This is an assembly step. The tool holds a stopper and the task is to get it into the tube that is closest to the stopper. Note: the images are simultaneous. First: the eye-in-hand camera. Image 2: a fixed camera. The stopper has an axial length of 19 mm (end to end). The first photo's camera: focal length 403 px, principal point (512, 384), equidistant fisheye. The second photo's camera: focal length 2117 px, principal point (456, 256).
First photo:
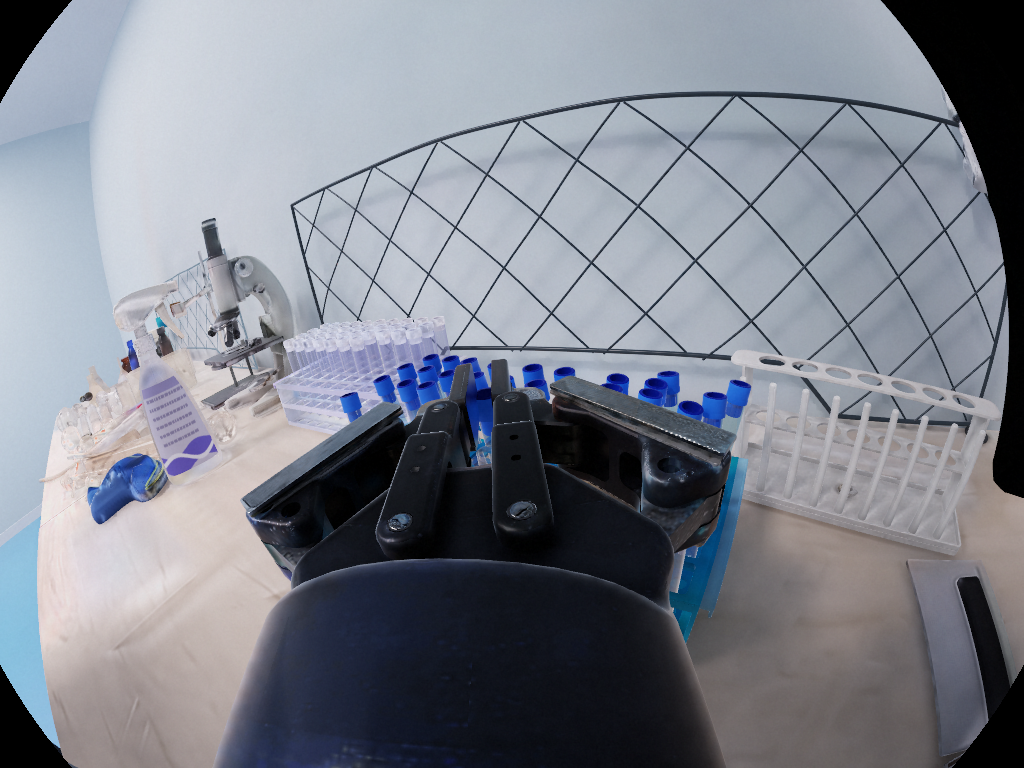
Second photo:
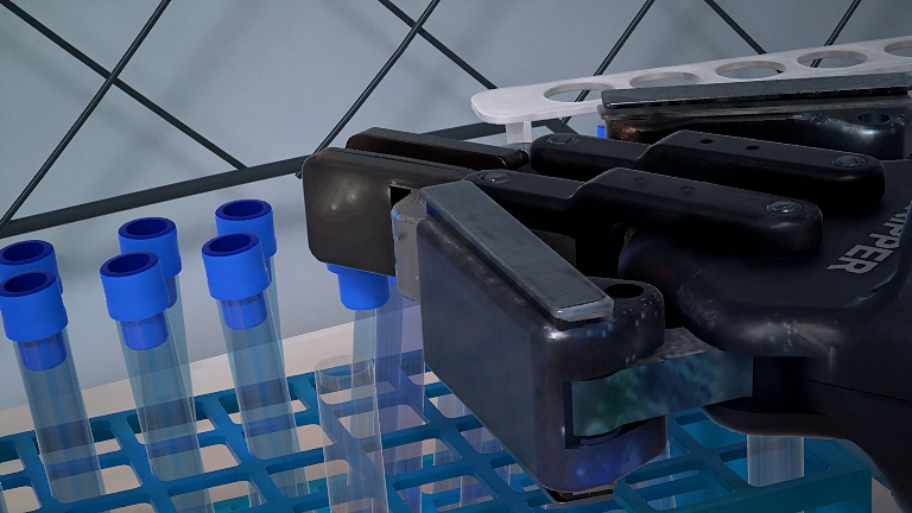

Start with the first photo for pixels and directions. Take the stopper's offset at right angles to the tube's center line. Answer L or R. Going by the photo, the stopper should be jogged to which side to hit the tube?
L
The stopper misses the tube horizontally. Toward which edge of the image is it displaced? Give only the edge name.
right
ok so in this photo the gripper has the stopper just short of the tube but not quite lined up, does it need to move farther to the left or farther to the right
farther to the left
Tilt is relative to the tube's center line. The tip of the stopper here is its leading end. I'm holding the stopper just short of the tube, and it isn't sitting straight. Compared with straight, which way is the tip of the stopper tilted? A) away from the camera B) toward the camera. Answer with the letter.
B
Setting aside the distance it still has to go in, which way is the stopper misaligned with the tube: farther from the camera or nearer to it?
Nearer
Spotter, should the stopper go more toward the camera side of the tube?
No
